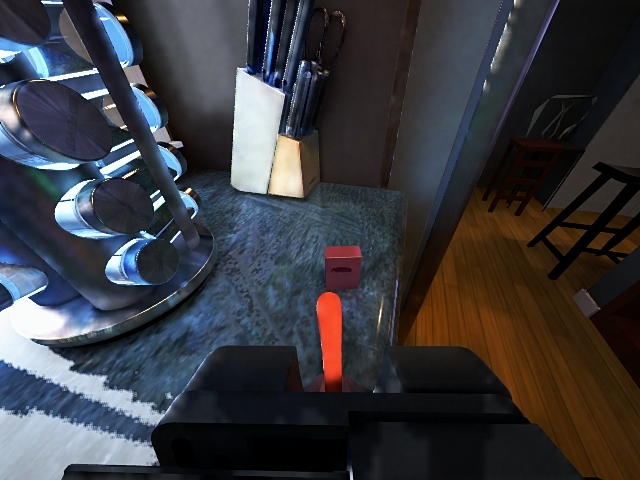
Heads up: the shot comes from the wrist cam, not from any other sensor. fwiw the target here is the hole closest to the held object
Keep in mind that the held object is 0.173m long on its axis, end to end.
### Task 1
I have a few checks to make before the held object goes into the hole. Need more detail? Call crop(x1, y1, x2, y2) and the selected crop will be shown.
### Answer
crop(250, 220, 430, 400)
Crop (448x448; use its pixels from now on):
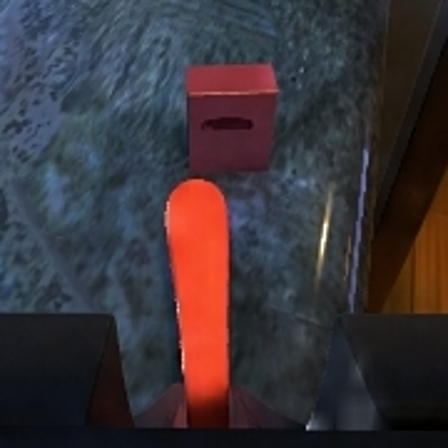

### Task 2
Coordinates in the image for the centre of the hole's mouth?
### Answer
(227, 123)

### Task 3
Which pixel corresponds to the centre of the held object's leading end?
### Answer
(195, 182)

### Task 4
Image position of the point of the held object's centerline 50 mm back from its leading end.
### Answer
(205, 315)

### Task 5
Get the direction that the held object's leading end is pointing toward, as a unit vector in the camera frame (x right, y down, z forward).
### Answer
[-0.02, -0.62, 0.79]

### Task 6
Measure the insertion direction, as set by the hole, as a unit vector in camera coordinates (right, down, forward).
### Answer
[-0.02, -0.61, 0.79]

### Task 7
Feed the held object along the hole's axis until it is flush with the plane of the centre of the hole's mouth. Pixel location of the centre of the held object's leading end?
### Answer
(191, 120)

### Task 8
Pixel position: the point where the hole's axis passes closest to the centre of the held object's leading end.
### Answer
(235, 186)

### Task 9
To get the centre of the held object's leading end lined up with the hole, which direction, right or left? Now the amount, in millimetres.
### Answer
Right, 15.3 mm

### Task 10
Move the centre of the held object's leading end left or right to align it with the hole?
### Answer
Right

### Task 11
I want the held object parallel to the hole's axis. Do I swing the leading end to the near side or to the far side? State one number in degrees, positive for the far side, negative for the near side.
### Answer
0
